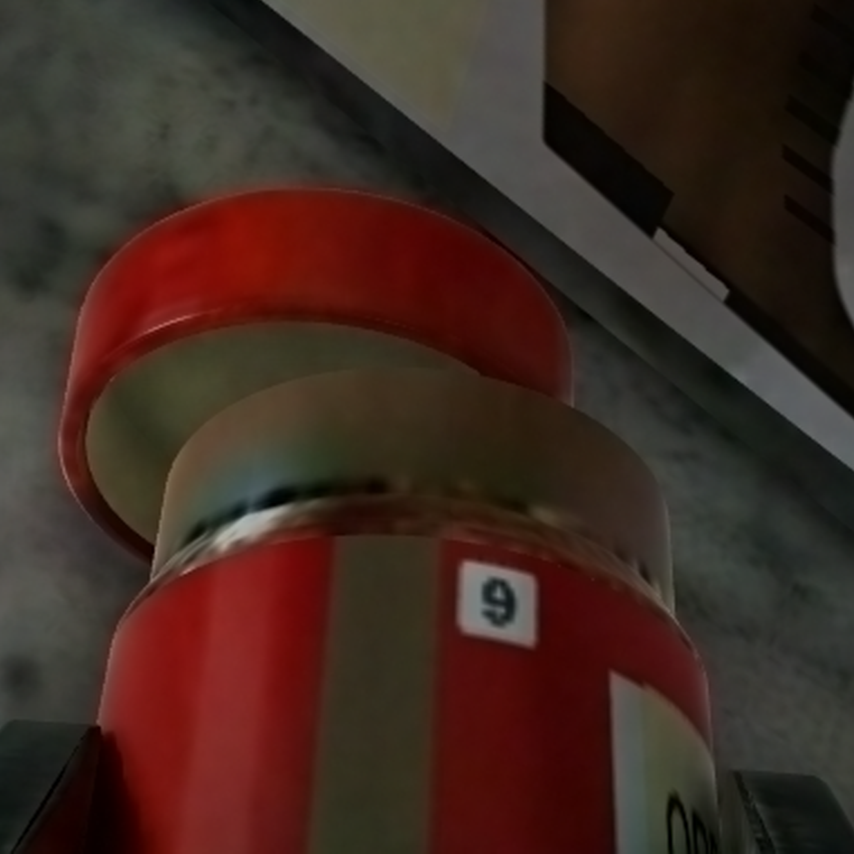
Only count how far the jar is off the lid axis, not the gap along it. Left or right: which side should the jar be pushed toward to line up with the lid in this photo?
left

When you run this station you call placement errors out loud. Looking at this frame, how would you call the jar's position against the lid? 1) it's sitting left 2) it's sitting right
2

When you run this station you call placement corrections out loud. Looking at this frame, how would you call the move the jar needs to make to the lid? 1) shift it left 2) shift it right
1

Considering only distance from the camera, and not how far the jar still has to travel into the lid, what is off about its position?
It is too close to the camera

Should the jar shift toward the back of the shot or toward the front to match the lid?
Toward the back

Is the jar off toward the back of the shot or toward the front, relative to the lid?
Toward the front
